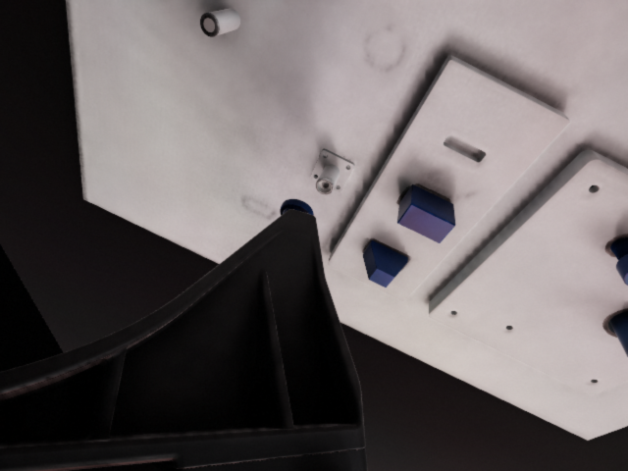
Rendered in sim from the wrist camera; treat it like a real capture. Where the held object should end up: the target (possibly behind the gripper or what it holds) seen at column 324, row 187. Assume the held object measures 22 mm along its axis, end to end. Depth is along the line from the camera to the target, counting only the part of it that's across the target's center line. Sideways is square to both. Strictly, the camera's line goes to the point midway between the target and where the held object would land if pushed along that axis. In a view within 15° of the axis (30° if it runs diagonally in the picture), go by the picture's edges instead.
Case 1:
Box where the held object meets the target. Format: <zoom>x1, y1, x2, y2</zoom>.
<zoom>250, 160, 350, 260</zoom>
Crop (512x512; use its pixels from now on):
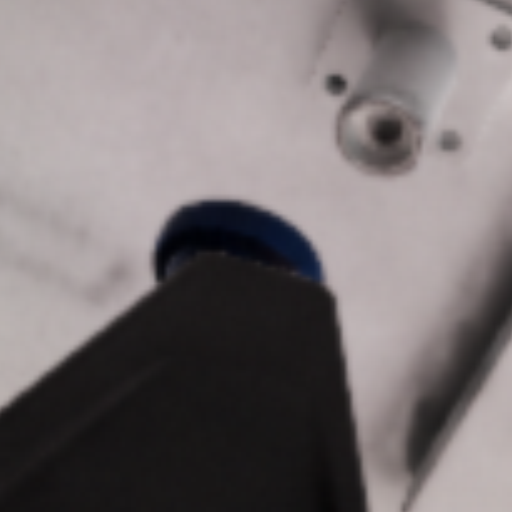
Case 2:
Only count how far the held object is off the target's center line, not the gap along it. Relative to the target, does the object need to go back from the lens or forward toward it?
Forward toward the lens, 6 mm.
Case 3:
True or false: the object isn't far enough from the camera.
False
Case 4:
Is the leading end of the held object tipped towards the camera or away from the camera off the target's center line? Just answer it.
Towards
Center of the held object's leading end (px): (243, 256)
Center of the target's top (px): (379, 138)
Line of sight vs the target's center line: 32°
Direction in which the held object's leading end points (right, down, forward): [0.26, -0.77, 0.58]
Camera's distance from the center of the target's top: 16.0 cm
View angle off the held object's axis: 52°
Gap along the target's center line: 1.7 cm
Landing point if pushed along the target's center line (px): (297, 159)
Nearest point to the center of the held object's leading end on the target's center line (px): (331, 236)
